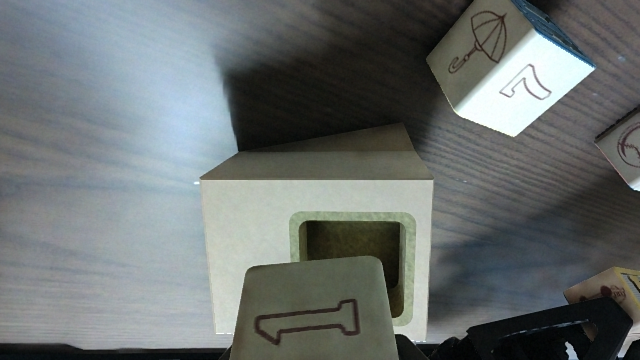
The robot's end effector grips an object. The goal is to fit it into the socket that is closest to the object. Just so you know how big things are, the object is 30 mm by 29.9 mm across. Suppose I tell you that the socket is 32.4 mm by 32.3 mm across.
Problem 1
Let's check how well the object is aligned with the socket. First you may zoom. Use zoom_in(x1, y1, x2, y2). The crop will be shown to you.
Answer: zoom_in(180, 50, 490, 360)
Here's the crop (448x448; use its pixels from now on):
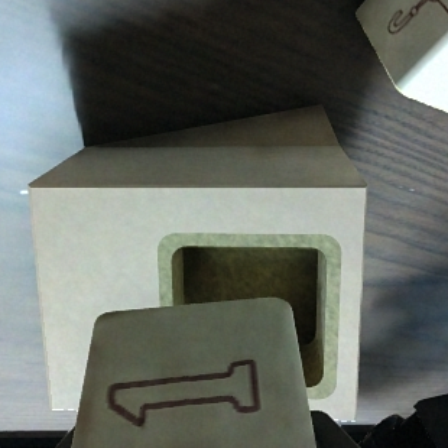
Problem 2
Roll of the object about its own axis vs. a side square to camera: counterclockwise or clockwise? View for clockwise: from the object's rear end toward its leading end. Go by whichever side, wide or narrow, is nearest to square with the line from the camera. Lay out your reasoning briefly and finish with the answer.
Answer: Across its leading end, its midline runs from x=110, y=374 to x=294, y=359
Square to the camera, that would run from x=109, y=368 to x=293, y=366
So it's rolled about 6° counterclockwise
=> Counterclockwise
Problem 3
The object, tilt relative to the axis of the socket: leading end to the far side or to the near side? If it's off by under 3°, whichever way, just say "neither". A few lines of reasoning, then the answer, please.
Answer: If it were straight, the object would be seen about 32° from end-on
It's seen about 52° from end-on
Its rear end leans 52 - 32 = 20° to the far side, so its leading end points to the near side
=> Near side
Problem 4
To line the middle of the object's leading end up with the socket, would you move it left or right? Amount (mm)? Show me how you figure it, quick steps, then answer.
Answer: Leading end at x=201, y=367, socket at x=248, y=318
Gap along the axis ≈ 30.2 mm
Pushed straight in, it lands at x=215, y=289
Its miss has a component of 36.1 px left
Scale that way ≈ 4.73 px/mm
Offset = 36.1 / 4.73 = 7.6 mm
=> Right, 7.6 mm
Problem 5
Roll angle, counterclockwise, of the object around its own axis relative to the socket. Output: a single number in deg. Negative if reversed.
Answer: 5
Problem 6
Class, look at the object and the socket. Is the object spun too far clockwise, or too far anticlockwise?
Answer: anticlockwise
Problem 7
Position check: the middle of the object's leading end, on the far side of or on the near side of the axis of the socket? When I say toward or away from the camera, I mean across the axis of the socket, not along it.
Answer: Near side
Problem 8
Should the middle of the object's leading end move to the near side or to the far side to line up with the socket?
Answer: Far side
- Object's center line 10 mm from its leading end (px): x=202, y=422
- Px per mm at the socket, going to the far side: 4.3
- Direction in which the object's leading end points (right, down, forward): [-0.01, -0.58, 0.81]
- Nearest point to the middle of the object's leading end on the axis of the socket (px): x=245, y=404
